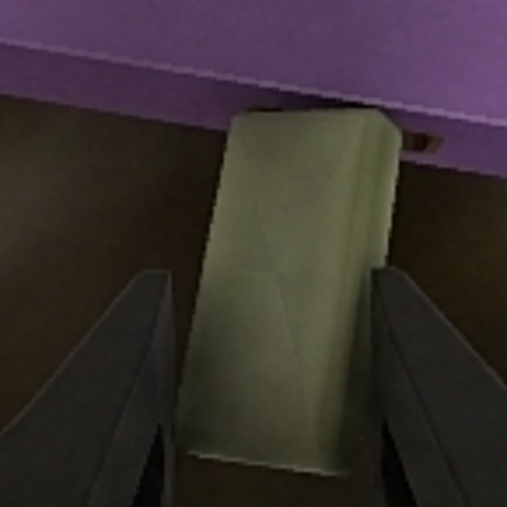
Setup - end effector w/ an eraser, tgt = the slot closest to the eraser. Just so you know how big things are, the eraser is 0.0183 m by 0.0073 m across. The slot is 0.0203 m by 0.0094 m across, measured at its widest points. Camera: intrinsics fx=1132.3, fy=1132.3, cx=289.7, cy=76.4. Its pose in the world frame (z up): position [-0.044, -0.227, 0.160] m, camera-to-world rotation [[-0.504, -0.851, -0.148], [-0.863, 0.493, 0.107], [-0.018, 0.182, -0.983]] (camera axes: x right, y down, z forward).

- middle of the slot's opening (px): (343, 131)
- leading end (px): (316, 119)
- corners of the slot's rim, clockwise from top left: (258, 106), (436, 136), (422, 153), (256, 126)
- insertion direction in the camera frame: [0.16, -0.95, 0.28]
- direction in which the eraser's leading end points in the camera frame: [0.16, -0.91, 0.37]
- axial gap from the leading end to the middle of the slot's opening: 1 mm
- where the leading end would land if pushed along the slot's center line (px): (318, 107)

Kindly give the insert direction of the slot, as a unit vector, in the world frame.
[0.69, -0.57, -0.45]

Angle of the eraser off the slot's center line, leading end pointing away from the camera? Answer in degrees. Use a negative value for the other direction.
5.8

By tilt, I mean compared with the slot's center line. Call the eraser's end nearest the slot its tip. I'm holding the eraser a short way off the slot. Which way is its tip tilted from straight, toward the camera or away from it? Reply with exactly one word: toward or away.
away

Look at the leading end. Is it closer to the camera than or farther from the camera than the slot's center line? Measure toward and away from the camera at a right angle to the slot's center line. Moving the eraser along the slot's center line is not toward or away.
closer

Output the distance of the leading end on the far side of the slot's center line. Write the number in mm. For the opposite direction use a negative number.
-9

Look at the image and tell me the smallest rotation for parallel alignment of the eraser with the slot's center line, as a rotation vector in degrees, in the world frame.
[-3, -5, 1]

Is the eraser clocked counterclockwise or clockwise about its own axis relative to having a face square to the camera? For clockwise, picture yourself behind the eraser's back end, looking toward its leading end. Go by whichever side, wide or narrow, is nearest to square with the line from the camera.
counterclockwise

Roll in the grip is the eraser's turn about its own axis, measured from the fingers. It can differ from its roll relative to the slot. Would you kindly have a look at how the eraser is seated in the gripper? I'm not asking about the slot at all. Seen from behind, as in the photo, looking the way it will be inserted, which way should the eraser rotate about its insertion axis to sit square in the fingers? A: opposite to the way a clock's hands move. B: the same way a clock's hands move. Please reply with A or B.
B

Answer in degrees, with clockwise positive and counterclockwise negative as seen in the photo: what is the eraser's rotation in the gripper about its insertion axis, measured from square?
-27.8°

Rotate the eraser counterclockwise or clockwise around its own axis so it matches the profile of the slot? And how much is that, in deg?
clockwise, 30.9°

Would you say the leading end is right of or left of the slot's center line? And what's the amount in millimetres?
left, 3 mm

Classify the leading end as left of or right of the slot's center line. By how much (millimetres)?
left, 3 mm

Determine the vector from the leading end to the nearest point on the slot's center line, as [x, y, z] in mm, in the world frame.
[-5.4, -0.3, -8.0]
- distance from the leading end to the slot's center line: 10 mm
